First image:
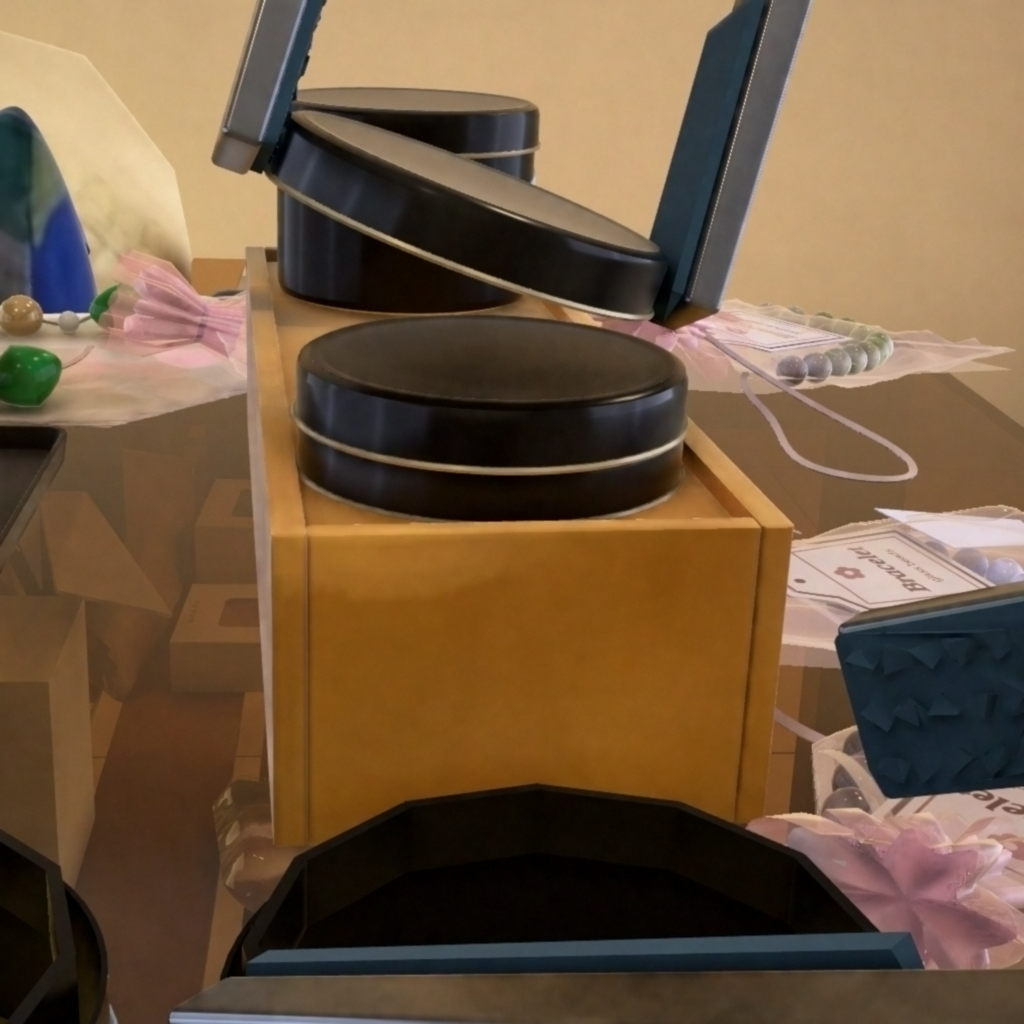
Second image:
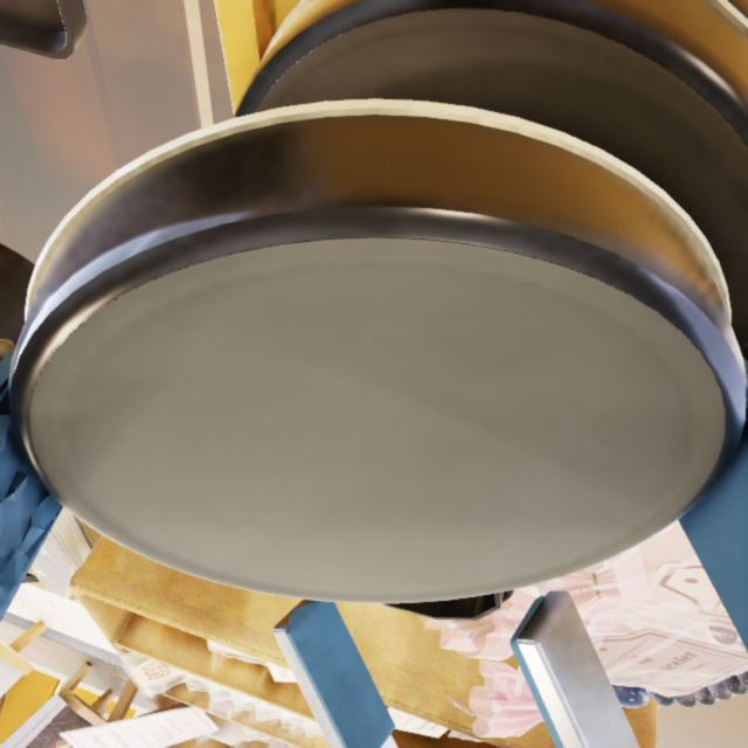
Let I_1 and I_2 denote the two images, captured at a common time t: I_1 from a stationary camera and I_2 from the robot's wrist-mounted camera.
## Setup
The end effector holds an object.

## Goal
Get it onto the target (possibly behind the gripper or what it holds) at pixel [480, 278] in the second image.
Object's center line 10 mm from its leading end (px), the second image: (376, 478)
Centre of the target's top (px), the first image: (493, 353)
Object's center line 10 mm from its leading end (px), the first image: (482, 183)
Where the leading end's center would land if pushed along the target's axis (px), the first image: (457, 354)
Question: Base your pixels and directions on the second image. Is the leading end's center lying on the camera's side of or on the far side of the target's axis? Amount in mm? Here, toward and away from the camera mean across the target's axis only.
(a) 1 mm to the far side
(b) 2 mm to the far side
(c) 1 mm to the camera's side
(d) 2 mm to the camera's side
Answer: b
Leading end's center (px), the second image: (377, 392)
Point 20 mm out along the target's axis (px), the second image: (431, 414)
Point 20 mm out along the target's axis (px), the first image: (497, 234)
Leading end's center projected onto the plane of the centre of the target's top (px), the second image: (428, 269)
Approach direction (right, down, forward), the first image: [-0.04, 0.94, 0.33]
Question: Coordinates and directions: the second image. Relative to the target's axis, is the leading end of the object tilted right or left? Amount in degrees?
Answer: Left, 18°
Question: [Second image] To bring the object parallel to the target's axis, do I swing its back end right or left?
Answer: Left
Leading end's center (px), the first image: (460, 241)
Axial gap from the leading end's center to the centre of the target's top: 19 mm
